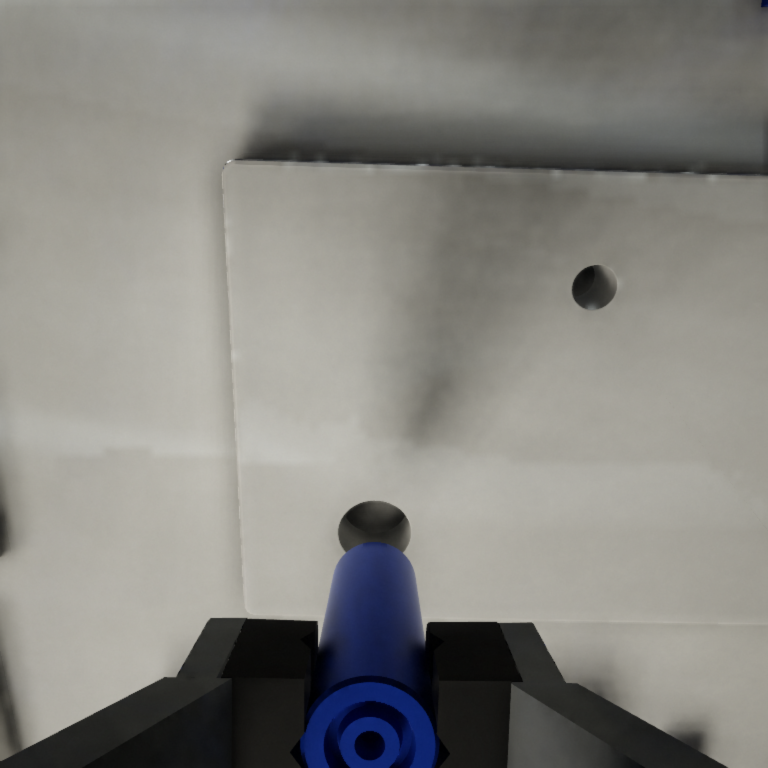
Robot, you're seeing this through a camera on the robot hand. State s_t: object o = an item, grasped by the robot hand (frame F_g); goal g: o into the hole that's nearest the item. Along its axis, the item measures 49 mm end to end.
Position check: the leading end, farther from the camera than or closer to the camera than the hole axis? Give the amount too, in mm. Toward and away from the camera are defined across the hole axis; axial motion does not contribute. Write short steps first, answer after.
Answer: Leading end at (374, 581), hole at (374, 533)
Gap along the axis ≈ 24.4 mm
Pushed straight in, it lands at (375, 516)
Its miss has a component of 17.0 px closer to the camera
Scale that way ≈ 3.78 px/mm
Offset = 17.0 / 3.78 = 4.5 mm
Answer: closer, 4.5 mm

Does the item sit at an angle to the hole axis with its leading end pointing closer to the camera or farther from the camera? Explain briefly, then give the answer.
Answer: Leading end at (374, 581)
30 mm back along its center line: (372, 660)
If it were straight, that would be at (372, 707)
The difference has a component of 41.7 px closer to the camera
At about 5.42 px/mm, that's 41.7 / 5.42 = 7.7 mm
Its rear end leans asin(7.7 / 30) = 15° that way, so its leading end points farther from the camera
Answer: farther

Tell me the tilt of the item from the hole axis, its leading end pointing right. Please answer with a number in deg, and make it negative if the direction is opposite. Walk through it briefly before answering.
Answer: Leading end at (374, 581)
30 mm back along its center line: (372, 660)
If it were straight, that would be at (372, 707)
The difference has a component of 1.2 px left
At about 6.82 px/mm, that's 1.2 / 6.82 = 0.2 mm
Its rear end leans asin(0.2 / 30) = 0° that way
Answer: 0
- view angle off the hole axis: 32°
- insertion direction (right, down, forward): [-0.01, -0.32, 0.95]
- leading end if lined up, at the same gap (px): (373, 601)
